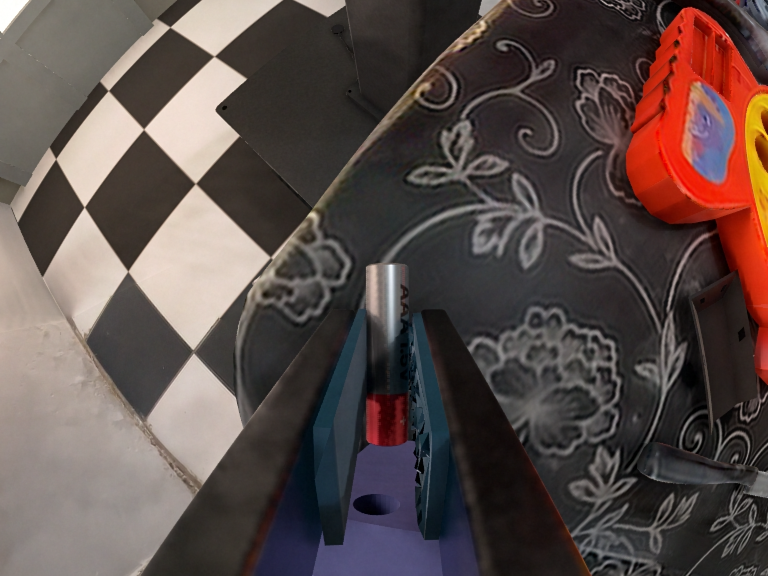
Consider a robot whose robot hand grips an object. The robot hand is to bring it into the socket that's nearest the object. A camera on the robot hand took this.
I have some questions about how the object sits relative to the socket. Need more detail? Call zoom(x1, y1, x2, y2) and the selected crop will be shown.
zoom(220, 290, 500, 570)
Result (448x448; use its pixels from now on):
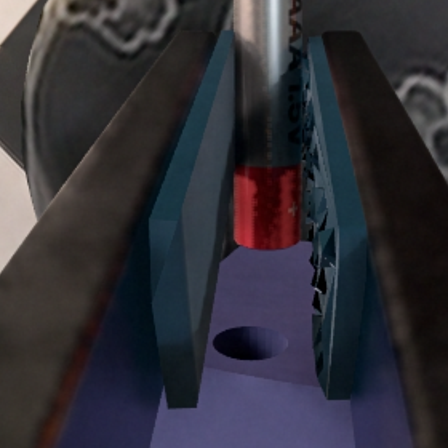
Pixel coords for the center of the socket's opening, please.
[250, 342]
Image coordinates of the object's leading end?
[267, 247]
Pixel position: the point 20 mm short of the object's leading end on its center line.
[267, 121]
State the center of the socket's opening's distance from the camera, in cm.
9.2 cm
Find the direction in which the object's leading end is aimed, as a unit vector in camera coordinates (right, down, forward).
[0.00, 1.00, -0.07]
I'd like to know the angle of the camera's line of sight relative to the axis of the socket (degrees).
61
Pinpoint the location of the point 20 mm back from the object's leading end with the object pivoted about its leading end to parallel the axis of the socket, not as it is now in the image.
[269, 121]
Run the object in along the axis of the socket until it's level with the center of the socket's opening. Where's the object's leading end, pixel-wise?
[266, 316]
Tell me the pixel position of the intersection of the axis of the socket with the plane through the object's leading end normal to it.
[250, 267]
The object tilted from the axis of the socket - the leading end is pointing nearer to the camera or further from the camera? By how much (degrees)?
0 degrees
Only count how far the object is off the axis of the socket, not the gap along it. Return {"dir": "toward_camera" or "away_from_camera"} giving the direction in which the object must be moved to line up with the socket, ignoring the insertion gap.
{"dir": "toward_camera"}
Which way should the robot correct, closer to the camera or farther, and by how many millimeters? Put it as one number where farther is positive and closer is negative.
-9.0 mm
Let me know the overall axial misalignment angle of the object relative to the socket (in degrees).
1
